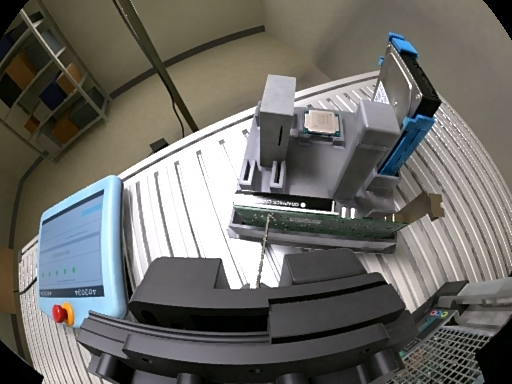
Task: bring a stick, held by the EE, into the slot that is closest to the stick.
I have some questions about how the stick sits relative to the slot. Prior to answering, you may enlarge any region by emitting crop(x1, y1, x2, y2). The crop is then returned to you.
crop(130, 50, 400, 320)
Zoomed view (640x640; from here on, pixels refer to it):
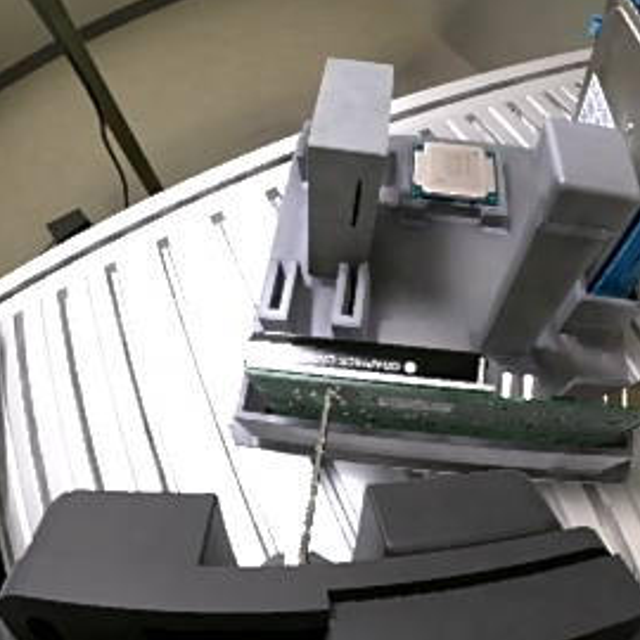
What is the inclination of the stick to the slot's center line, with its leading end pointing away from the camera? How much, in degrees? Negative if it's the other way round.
5
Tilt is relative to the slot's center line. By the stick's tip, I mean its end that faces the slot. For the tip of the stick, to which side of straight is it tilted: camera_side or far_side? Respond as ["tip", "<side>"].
["tip", "far_side"]
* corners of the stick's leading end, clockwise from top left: (327, 387), (331, 388), (328, 417), (324, 417)
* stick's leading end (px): (327, 403)
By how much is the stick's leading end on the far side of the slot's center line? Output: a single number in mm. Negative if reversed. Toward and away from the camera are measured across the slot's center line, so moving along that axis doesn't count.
7.9
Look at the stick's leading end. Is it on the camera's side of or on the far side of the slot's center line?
far side
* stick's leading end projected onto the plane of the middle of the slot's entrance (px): (355, 216)
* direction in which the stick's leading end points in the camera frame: [0.17, -0.87, 0.46]
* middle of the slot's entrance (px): (355, 205)
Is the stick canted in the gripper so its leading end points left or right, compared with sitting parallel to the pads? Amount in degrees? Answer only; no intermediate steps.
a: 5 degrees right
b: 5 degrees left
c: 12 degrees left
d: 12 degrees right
d
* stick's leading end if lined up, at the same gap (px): (327, 397)
